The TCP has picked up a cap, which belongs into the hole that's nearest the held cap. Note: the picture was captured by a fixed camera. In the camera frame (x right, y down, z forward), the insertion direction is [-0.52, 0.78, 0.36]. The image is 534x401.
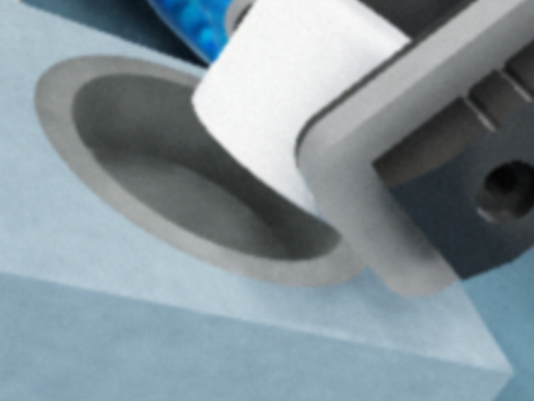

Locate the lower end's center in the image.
(297, 170)
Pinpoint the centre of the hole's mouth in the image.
(216, 161)
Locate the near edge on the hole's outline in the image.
(172, 223)
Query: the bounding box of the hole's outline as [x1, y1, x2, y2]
[72, 73, 344, 261]
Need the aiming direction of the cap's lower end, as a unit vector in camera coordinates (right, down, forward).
[-0.61, 0.77, 0.19]
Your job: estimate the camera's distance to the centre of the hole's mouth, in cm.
11.6 cm
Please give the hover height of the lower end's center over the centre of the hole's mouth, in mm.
5 mm
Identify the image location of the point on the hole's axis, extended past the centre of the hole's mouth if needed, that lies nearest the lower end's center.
(234, 129)
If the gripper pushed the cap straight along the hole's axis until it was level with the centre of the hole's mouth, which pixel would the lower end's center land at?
(278, 201)
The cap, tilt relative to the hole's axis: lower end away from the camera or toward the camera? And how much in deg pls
Toward, 9 degrees
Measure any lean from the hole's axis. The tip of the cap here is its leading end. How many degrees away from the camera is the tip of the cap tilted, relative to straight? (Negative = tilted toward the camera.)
-9°
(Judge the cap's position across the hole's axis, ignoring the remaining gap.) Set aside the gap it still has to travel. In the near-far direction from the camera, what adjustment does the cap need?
Move it farther from the camera.
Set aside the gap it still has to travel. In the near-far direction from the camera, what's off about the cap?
It's too near the camera.
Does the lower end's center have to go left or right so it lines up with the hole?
Left
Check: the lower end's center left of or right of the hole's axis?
Right
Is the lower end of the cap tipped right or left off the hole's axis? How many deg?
Left, 6 degrees
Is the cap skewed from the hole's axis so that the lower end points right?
No
